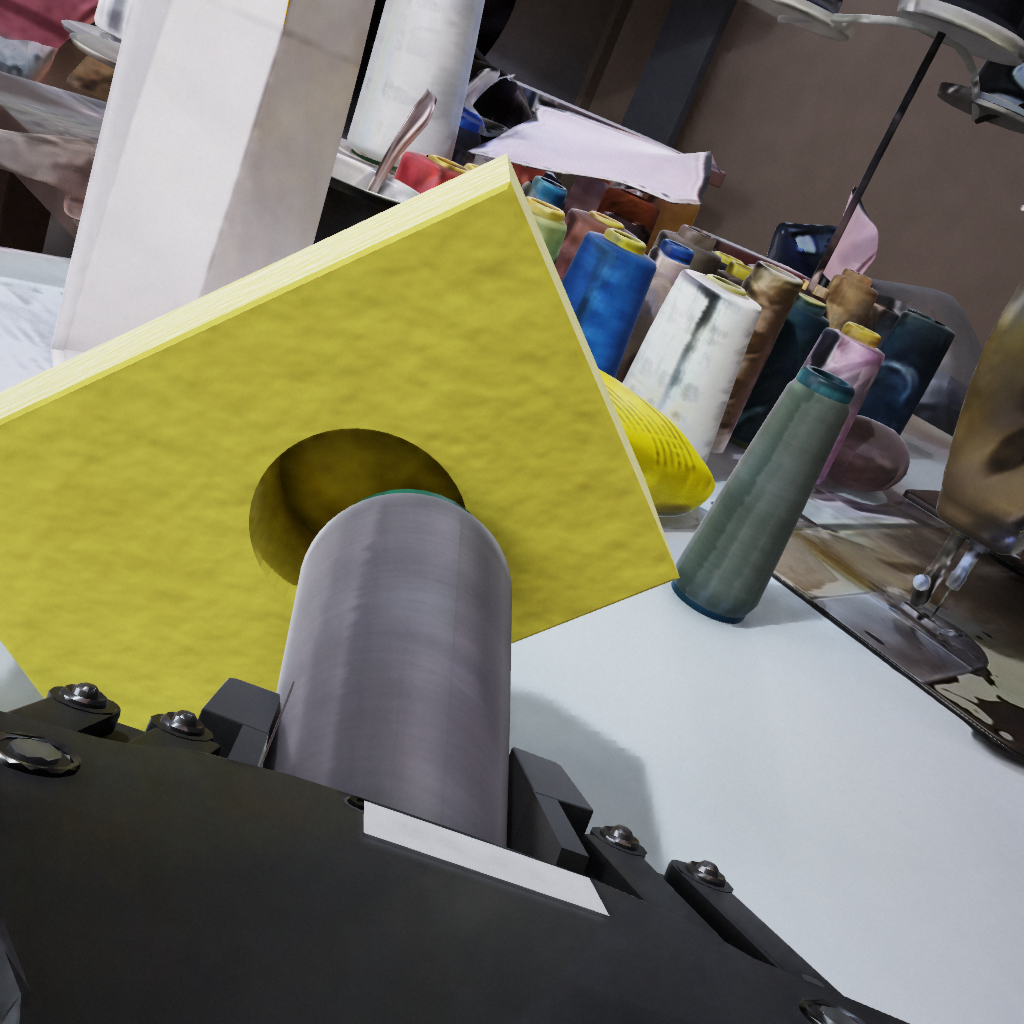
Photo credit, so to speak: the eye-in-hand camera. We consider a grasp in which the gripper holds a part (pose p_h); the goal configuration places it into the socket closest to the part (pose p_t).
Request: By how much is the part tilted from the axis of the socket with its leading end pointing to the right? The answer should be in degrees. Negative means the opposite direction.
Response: -1
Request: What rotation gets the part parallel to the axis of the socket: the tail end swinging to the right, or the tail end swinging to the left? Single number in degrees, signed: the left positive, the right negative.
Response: 1
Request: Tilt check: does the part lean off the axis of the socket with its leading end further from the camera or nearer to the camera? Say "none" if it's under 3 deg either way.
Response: Further
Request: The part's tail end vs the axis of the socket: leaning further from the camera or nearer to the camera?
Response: Nearer
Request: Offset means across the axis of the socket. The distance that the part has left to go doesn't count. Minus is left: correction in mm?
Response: -11 mm
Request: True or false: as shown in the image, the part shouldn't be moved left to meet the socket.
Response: False
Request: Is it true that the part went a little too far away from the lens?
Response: Yes
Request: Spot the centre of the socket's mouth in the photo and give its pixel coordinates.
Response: [359, 532]
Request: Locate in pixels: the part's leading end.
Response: [407, 575]
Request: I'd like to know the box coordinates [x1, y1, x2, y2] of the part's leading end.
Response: [316, 488, 498, 657]
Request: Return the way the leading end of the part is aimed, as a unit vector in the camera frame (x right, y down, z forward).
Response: [-0.05, -0.32, 0.94]
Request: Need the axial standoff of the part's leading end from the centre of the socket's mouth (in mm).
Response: 4
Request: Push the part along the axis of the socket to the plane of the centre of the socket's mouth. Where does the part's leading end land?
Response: [409, 566]
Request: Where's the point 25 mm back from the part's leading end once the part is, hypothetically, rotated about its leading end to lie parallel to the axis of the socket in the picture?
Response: [396, 644]
